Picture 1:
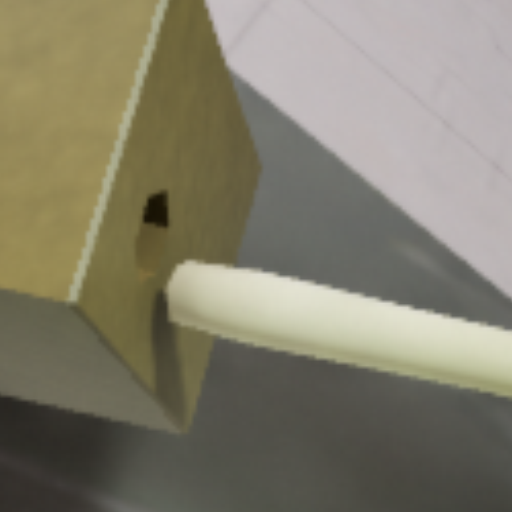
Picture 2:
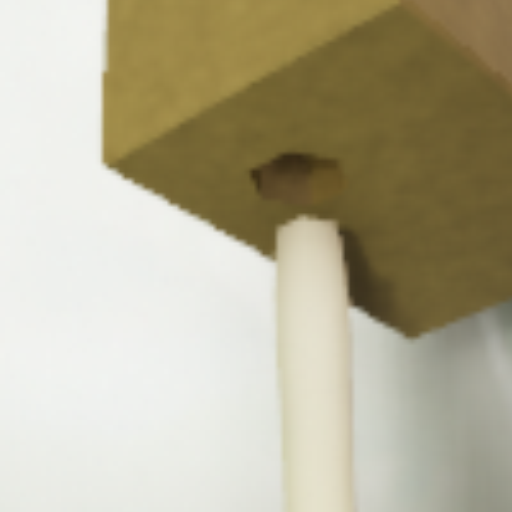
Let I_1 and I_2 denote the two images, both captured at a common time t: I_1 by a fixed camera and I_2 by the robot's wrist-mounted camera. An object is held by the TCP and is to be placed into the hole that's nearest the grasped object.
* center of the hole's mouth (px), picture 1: (152, 236)
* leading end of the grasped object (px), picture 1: (165, 287)
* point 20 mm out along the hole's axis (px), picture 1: (374, 286)
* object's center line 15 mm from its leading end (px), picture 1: (326, 323)
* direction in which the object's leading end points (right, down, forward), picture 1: [-0.98, -0.21, 0.00]
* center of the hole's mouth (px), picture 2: (299, 179)
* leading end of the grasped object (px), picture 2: (308, 222)
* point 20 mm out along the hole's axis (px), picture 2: (310, 383)
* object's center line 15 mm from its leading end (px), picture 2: (315, 369)
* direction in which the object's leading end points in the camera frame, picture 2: [-0.02, -0.93, 0.38]
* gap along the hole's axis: 1 mm
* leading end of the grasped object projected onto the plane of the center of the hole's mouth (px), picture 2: (308, 213)
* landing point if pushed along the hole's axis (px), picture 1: (155, 285)

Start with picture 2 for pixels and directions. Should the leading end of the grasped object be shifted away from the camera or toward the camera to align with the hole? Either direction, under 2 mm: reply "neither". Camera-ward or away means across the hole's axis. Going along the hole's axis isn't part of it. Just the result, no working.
toward

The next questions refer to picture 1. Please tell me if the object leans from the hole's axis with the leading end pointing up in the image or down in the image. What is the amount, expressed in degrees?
0 degrees
